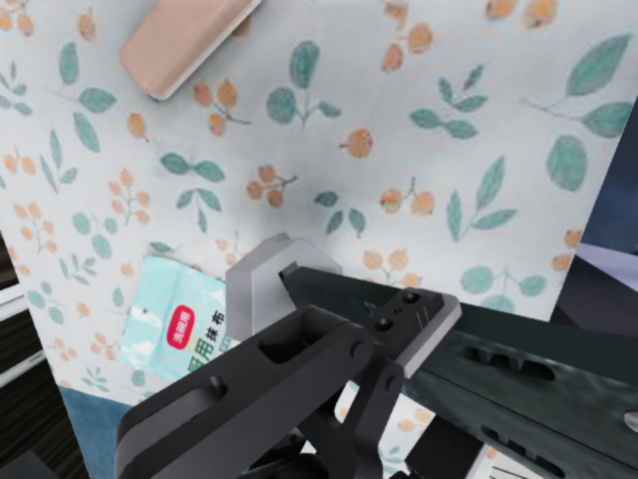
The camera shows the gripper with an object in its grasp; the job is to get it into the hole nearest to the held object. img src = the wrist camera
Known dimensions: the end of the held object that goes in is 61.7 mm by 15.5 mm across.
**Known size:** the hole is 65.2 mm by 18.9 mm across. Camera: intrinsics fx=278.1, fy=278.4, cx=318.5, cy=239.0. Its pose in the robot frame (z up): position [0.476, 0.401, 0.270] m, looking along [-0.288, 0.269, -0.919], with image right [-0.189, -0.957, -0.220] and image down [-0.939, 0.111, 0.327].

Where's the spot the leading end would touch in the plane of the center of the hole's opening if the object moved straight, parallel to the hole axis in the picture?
[301, 303]
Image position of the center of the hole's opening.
[304, 301]
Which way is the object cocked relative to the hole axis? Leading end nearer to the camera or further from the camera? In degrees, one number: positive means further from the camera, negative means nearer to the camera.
2
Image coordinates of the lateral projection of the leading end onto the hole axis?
[308, 301]
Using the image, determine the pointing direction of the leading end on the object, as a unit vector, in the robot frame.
[-0.08, 0.77, -0.63]
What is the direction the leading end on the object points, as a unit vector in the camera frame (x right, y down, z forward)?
[-0.59, -0.04, 0.81]
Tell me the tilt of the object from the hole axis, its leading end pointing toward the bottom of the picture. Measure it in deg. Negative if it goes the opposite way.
-9
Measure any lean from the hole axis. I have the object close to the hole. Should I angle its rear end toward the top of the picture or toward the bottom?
Top
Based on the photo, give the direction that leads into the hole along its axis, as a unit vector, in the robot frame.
[-0.20, 0.83, -0.52]
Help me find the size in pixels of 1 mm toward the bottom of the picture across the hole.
1.3
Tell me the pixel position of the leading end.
[304, 303]
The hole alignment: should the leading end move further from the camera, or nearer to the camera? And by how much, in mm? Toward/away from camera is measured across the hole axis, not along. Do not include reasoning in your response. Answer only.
3.1 mm further
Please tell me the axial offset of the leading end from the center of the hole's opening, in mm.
4.4
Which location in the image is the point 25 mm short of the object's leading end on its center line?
[323, 311]
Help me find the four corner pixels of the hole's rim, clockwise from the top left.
[277, 273], [295, 260], [328, 326], [314, 342]
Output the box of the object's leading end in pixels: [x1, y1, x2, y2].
[282, 267, 324, 337]
